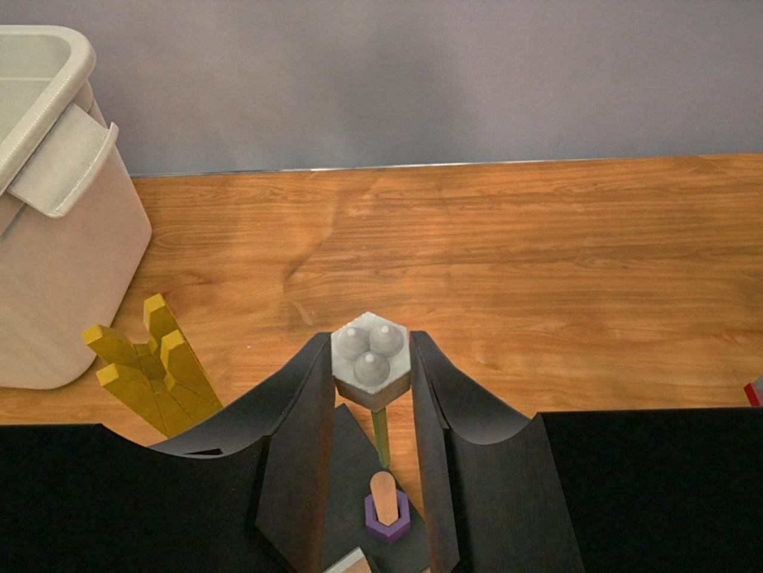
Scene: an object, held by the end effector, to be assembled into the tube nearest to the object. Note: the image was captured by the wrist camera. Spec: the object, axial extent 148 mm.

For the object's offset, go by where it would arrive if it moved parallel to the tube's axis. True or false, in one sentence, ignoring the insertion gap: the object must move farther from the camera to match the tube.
False, it must not move farther from the camera.
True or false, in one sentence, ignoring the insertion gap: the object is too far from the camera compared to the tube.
True, it is too far from the camera.
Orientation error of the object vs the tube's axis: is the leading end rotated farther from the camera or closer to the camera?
Farther
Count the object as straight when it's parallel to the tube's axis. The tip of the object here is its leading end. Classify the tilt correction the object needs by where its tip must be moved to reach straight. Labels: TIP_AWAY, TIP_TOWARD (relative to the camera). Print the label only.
TIP_TOWARD
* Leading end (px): [385, 464]
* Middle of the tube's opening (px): [382, 483]
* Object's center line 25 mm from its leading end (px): [384, 452]
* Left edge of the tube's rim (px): [372, 485]
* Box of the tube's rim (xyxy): [372, 473, 393, 494]
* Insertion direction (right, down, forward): [0.05, 0.59, 0.81]
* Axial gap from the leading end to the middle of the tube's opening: 24.0 mm
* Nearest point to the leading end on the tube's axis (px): [380, 469]
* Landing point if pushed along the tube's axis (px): [387, 478]
